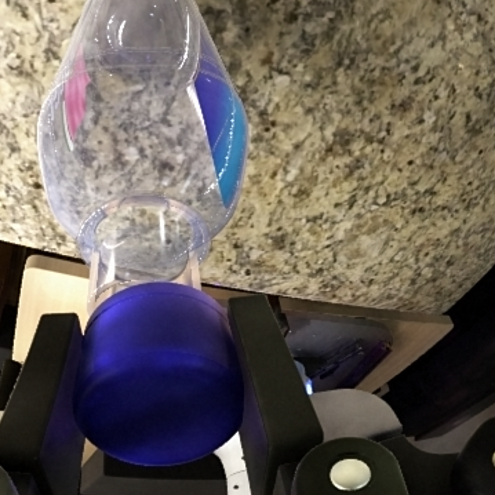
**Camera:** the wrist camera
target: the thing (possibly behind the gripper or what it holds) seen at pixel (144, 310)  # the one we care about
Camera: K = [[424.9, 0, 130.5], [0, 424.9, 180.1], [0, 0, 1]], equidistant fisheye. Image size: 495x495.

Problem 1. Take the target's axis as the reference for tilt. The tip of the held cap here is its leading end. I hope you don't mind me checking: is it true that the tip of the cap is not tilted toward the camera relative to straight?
Yes
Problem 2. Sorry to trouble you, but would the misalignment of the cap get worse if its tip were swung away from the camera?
Yes
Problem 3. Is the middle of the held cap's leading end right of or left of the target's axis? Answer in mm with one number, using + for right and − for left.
2.9
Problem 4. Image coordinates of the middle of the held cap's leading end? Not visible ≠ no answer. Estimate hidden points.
[158, 345]
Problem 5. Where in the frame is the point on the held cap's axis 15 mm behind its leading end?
[160, 396]
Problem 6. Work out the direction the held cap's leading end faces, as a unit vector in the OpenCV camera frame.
[0.03, -0.28, 0.96]
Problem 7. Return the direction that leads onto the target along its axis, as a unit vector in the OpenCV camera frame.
[0.02, -0.63, 0.78]
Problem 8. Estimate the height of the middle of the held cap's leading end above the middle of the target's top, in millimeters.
8.5
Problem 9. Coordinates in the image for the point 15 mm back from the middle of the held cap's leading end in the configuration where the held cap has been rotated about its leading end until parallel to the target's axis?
[159, 412]
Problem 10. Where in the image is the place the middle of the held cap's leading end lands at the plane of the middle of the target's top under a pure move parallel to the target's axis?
[157, 311]
